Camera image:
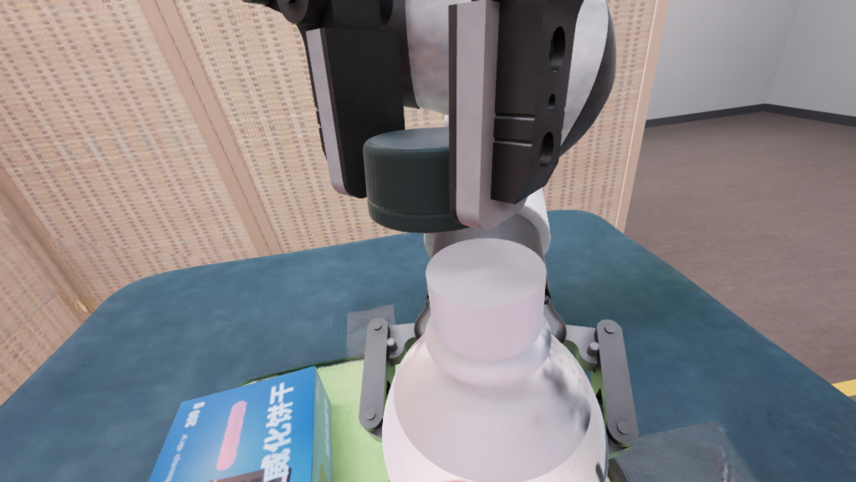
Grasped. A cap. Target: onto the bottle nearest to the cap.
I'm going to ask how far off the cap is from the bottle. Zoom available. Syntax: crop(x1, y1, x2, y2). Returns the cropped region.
crop(320, 70, 660, 410)
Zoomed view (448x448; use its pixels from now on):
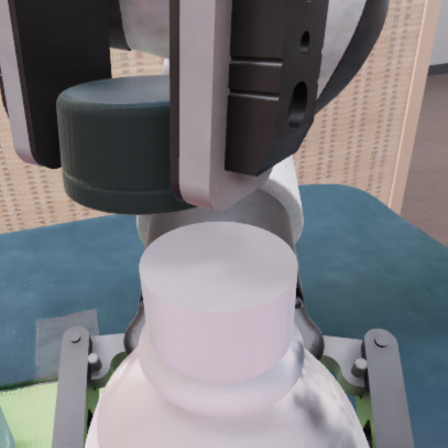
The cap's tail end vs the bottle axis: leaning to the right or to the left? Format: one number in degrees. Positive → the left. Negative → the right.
-3
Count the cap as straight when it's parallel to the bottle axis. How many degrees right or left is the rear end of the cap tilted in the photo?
3° right.
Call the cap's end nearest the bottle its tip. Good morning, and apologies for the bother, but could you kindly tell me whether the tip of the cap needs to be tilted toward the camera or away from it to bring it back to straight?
Away
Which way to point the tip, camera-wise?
Away from the camera.
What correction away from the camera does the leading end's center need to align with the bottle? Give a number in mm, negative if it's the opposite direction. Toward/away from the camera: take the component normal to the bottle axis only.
-14
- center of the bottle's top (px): (216, 259)
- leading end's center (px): (147, 182)
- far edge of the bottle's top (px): (209, 221)
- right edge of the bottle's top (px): (296, 255)
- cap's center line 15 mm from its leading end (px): (144, 102)
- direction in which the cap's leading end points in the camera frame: [0.05, 0.90, 0.43]
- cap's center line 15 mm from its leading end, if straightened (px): (139, 104)
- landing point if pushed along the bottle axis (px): (151, 224)
